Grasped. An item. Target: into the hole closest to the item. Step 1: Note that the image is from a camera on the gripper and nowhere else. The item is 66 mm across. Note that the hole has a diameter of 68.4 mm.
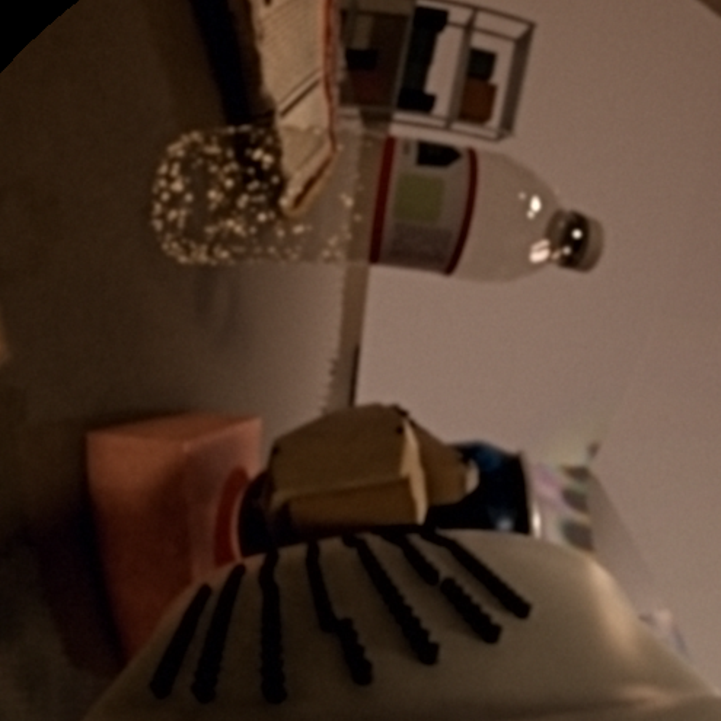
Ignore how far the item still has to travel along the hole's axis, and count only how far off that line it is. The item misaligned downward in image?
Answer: No
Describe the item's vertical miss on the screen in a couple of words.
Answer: Too far up
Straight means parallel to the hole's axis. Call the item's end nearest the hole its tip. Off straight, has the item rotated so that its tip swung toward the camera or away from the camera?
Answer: Away from the camera
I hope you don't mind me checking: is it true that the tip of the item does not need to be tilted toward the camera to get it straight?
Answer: No
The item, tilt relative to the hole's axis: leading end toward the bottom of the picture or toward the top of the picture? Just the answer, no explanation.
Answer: Down
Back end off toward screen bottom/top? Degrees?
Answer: Toward screen top, 5°
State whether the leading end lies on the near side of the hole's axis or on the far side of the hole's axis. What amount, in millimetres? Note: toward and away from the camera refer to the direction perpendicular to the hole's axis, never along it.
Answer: Hard to tell from this view: somewhere between 12.0 mm to the near side and 1.0 mm to the near side. I'd look again from closer, or from another side.
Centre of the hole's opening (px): [236, 533]
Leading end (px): [266, 531]
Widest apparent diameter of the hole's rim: 135 px
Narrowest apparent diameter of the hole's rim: 38 px
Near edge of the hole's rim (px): [214, 530]
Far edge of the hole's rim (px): [253, 534]
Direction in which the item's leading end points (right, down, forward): [-0.97, 0.12, 0.23]
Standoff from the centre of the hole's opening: 16.4 mm
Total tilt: 25°
